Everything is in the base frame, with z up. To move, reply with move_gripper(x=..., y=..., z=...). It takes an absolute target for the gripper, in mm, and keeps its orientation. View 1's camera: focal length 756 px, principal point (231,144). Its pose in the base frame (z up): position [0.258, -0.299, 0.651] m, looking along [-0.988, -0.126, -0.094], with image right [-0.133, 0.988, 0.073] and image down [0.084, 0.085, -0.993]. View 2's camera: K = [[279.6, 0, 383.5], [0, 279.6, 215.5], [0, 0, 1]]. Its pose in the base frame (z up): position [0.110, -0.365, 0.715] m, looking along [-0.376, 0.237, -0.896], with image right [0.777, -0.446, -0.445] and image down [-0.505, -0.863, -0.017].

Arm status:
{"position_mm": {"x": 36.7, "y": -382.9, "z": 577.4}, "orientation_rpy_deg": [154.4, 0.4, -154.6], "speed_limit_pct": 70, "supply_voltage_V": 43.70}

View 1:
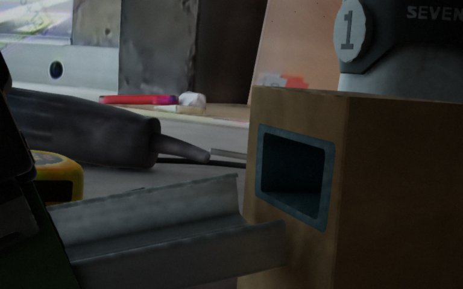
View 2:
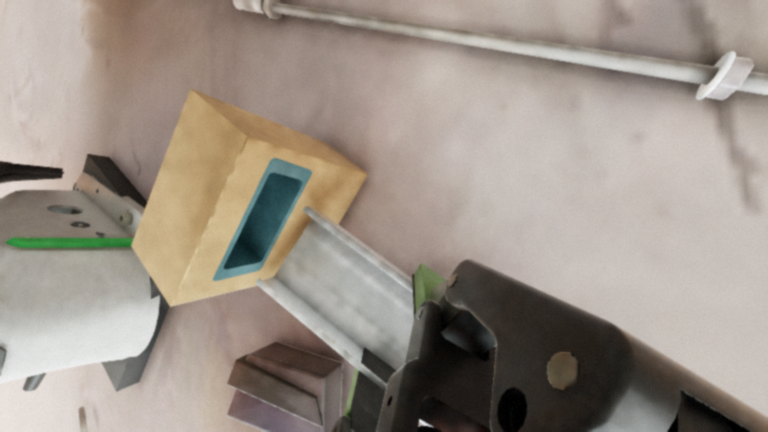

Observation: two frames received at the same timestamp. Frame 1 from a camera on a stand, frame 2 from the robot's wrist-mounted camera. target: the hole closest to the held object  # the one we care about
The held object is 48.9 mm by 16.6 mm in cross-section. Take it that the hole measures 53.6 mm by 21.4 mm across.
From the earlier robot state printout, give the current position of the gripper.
{"x": 36.7, "y": -382.9, "z": 577.4}

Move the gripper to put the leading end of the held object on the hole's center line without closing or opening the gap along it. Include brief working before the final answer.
Now at {"x": 36.7, "y": -382.9, "z": 577.4}
Move by {"x": 9.3, "y": 4.3, "z": 16.9}
x: 36.7 + 9.3 = 46.0
y: -382.9 + 4.3 = -378.6
z: 577.4 + 16.9 = 594.3
Final answer: move_gripper(x=46.0, y=-378.6, z=594.3)

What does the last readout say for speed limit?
70%
